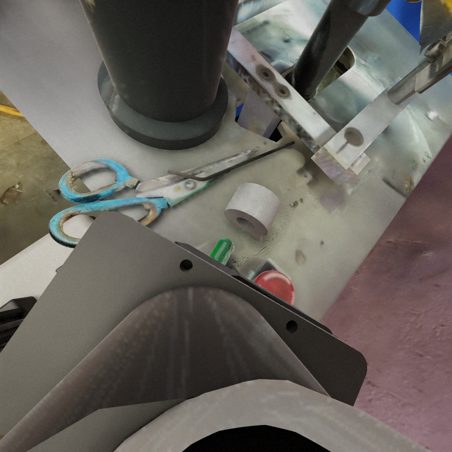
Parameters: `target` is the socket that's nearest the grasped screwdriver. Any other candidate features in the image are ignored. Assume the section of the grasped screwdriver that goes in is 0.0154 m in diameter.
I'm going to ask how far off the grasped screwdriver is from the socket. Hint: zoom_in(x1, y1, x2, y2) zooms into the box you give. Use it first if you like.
zoom_in(170, 180, 270, 280)
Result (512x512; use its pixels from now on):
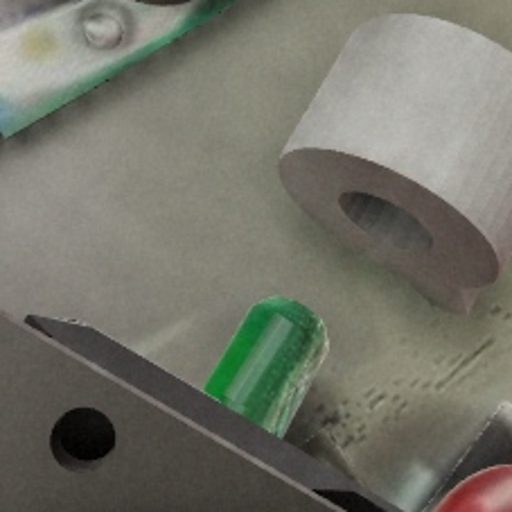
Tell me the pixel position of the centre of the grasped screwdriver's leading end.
(300, 308)
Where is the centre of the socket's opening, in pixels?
(385, 222)
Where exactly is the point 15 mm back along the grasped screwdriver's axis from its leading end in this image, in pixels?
(258, 384)
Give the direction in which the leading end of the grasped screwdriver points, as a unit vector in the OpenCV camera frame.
[0.48, -0.83, 0.30]
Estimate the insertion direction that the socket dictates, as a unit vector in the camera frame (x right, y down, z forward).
[0.48, -0.82, 0.31]
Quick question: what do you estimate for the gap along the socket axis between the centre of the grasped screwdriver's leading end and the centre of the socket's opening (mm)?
20.4 mm
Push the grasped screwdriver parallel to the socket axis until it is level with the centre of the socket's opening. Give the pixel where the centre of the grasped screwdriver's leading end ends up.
(354, 210)
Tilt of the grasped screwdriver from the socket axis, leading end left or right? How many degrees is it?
0 degrees
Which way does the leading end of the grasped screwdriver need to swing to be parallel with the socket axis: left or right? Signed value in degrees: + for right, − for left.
0
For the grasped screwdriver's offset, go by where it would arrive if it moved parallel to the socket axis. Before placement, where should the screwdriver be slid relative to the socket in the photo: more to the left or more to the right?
It should be slid more to the right.
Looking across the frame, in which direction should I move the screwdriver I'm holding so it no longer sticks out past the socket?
To the right.
